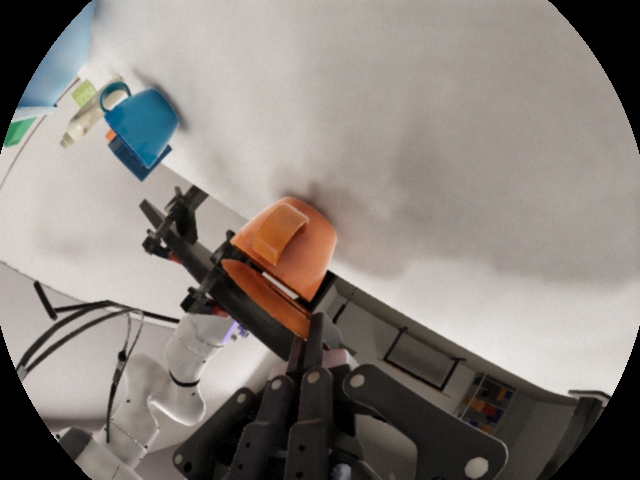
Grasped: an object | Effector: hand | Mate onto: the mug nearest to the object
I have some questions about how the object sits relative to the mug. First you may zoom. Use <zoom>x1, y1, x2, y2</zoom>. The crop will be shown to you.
<zoom>210, 220, 380, 390</zoom>
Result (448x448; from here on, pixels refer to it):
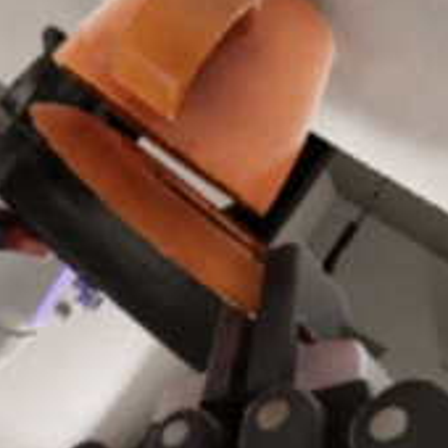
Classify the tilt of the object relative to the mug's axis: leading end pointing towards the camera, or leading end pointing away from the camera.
Towards
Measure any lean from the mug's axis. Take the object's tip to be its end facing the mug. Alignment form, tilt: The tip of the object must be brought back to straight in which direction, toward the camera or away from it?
The tip must be brought back 3° away from the camera.
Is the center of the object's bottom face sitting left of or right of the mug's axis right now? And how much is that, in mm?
Right, 18.1 mm
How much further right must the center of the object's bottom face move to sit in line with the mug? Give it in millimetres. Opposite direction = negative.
-18.1
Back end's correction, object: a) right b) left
a
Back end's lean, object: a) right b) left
b
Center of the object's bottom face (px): (204, 201)
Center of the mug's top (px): (154, 140)
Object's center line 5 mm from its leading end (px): (192, 216)
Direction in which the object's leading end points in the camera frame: [0.61, -0.75, 0.23]
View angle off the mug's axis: 88°
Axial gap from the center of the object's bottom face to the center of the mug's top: 4.2 mm
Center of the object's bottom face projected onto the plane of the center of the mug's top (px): (214, 187)
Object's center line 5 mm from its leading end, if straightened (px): (193, 216)
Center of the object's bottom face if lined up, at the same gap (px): (143, 155)
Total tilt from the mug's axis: 4°
